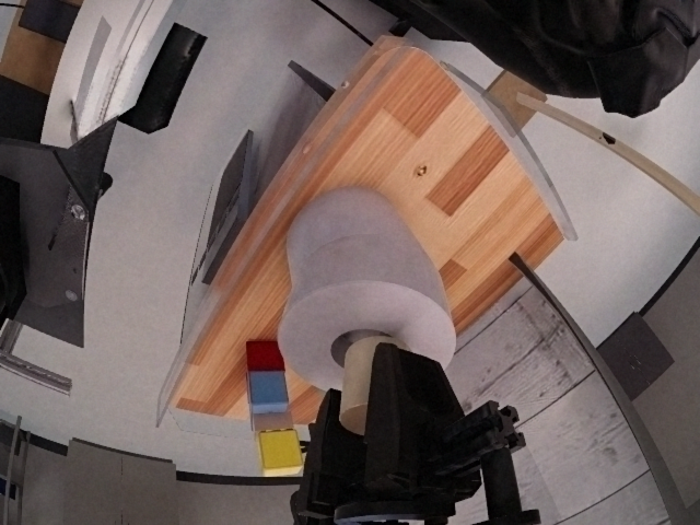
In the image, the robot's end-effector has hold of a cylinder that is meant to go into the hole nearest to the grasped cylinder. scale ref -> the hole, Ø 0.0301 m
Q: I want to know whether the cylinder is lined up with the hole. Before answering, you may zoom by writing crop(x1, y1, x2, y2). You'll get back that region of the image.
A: crop(270, 270, 460, 460)
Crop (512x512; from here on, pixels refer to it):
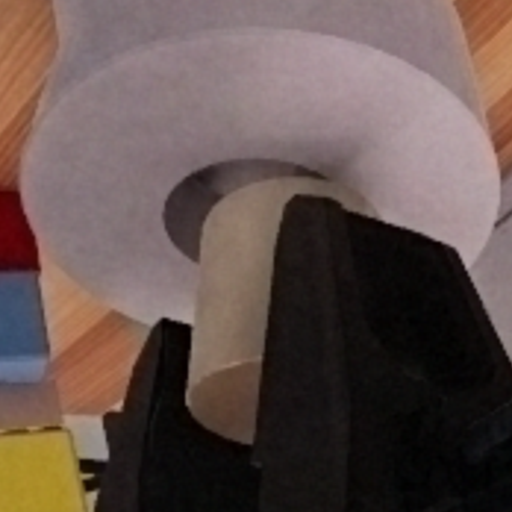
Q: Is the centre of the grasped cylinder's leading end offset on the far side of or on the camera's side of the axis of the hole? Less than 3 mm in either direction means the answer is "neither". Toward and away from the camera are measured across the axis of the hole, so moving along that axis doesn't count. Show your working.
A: Leading end at (293, 236), hole at (257, 223)
Gap along the axis ≈ 4.2 mm
Pushed straight in, it lands at (293, 215)
Its miss has a component of 9.7 px towards the camera
Scale that way ≈ 4.05 px/mm
Offset = 9.7 / 4.05 = 2.4 mm
Answer: neither
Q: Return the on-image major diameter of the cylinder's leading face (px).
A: 182
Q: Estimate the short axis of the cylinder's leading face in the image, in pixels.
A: 112
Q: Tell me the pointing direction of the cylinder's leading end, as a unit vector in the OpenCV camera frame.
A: [0.06, -0.55, 0.83]
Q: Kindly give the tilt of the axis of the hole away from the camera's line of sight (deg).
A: 50
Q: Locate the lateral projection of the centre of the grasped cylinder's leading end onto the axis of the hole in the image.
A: (256, 244)
